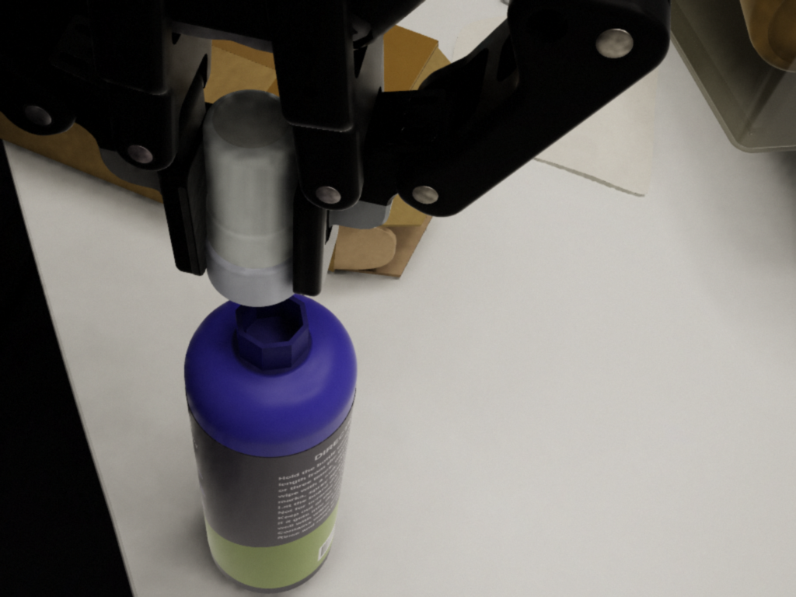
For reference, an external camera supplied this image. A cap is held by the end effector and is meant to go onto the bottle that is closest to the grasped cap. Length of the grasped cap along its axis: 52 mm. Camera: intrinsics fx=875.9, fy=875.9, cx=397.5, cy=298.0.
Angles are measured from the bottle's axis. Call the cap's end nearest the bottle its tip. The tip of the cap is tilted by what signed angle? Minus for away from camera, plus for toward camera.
-5°
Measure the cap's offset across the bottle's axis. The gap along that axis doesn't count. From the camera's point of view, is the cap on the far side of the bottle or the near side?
The far side
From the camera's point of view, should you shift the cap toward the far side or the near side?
The near side
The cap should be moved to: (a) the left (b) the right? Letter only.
b
